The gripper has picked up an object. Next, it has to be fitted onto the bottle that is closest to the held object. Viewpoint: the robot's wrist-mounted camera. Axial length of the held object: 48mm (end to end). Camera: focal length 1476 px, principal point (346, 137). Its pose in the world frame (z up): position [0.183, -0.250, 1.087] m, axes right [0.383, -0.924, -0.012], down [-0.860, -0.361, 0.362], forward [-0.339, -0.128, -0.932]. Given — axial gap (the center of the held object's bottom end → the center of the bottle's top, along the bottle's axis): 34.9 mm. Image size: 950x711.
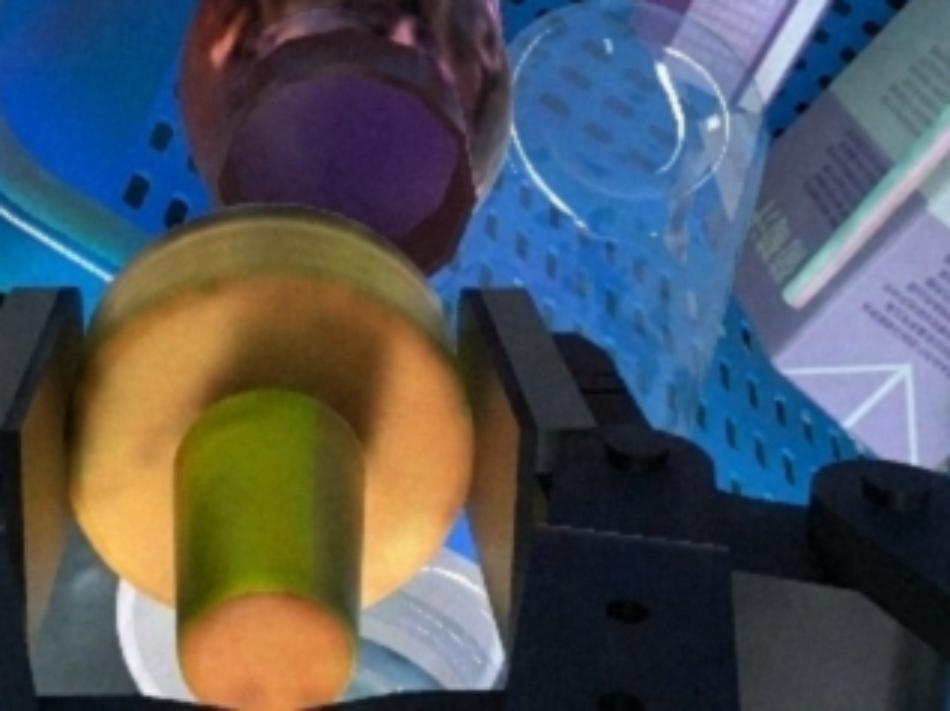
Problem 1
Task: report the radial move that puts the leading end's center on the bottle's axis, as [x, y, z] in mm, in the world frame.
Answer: [8.6, -4.3, 0.0]

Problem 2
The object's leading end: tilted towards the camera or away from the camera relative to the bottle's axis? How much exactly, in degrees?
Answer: away, 1 degree
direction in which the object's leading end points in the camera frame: [-0.05, -0.34, 0.94]
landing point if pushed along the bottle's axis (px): (286, 234)

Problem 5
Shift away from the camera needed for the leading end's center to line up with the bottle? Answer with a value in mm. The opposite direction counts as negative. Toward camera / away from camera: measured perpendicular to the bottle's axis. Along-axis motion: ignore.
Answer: -6.9

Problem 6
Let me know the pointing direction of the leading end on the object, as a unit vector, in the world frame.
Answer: [-0.04, 0.04, -1.00]
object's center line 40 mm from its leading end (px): (268, 600)

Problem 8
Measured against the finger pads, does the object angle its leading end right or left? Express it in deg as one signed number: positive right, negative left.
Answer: 0
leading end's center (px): (270, 369)
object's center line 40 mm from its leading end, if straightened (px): (241, 609)

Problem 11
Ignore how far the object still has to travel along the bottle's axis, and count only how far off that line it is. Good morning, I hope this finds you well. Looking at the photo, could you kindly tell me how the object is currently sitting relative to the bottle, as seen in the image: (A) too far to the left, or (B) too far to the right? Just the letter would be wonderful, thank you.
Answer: A

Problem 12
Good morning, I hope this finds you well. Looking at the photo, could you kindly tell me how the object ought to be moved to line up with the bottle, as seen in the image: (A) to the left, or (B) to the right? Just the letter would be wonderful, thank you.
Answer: B

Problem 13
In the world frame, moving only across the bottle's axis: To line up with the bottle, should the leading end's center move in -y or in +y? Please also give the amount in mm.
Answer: -y, 4.3 mm
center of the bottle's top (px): (341, 190)

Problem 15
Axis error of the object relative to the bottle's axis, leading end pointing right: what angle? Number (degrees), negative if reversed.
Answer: -3

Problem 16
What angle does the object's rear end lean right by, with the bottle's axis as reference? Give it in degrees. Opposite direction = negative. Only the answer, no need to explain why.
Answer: 3

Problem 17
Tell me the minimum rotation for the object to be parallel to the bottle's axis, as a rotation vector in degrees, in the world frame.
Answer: [-3, -2, 0]
